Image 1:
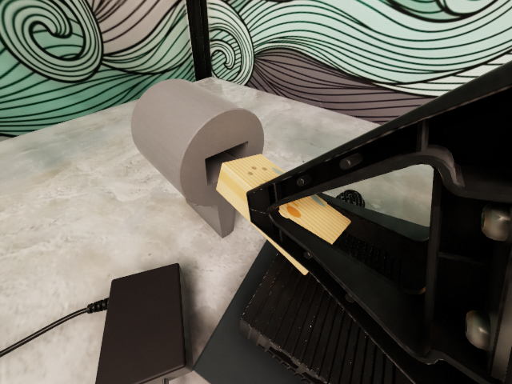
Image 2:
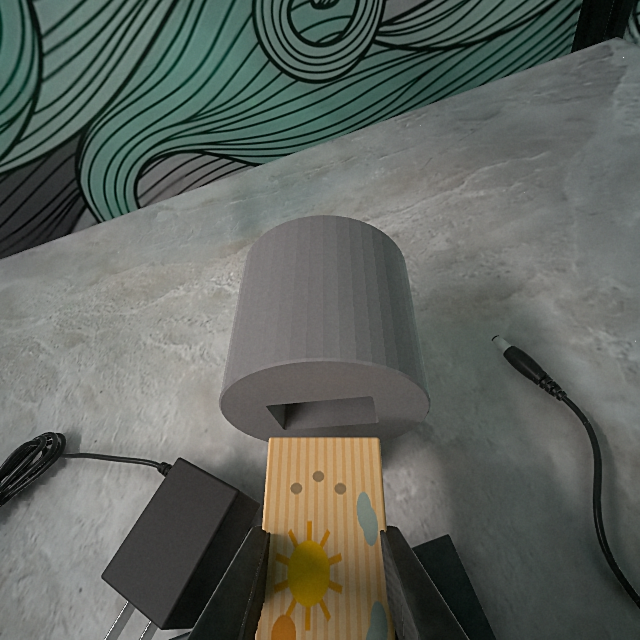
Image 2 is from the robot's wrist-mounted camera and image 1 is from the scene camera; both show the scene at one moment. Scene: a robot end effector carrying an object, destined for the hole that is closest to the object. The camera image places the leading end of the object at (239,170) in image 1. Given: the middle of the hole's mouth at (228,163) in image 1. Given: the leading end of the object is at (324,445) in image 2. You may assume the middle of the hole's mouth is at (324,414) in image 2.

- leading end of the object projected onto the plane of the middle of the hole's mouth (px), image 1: (228,162)
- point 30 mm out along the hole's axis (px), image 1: (267,191)
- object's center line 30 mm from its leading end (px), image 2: (324,577)
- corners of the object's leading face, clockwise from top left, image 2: (268,436), (380,436), (373,453), (275,452)

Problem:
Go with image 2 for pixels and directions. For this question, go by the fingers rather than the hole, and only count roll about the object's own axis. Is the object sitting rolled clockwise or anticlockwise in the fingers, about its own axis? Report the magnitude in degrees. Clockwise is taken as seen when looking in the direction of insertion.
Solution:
anticlockwise, 0.5°

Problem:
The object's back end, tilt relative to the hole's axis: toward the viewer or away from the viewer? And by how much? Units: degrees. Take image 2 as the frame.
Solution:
away, 4.7°

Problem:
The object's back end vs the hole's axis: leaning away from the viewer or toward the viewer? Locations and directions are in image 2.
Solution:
away
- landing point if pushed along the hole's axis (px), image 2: (324,414)
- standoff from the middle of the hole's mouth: 9.0 mm
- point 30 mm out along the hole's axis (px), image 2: (324,532)
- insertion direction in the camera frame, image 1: [-0.71, -0.53, 0.46]

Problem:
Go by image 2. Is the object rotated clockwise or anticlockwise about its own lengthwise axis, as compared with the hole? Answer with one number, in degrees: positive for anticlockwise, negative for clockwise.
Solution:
-12.1

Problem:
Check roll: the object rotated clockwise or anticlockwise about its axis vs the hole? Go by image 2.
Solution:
clockwise
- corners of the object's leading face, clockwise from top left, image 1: (221,162), (260,153), (252,176), (215,189)

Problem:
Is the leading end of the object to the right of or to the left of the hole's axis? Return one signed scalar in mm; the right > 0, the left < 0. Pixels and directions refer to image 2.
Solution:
0.0
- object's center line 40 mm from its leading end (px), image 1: (296,218)
